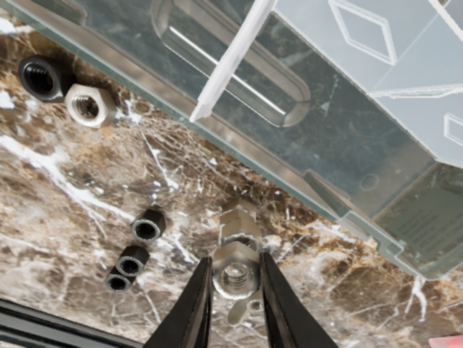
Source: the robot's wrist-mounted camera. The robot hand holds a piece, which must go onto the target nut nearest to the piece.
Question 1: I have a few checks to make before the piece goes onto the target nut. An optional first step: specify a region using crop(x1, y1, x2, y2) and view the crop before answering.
crop(190, 220, 290, 320)
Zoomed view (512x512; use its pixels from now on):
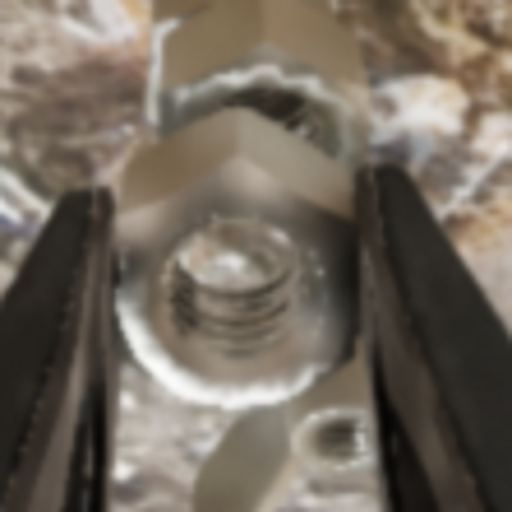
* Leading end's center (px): (233, 219)
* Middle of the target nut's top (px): (263, 148)
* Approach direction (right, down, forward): [-0.01, -0.36, 0.93]
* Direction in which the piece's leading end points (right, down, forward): [0.01, -0.11, 0.99]
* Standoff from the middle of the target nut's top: 5.7 mm
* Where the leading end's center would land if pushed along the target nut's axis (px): (231, 178)
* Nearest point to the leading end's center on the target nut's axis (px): (267, 188)
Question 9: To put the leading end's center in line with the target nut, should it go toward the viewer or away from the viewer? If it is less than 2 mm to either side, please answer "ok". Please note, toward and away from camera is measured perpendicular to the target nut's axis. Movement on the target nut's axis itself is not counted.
Toward
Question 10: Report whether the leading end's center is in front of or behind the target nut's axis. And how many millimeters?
Behind, 4.1 mm
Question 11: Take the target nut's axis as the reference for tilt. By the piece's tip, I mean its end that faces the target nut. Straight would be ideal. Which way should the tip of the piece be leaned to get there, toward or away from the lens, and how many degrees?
Toward the lens, 15°
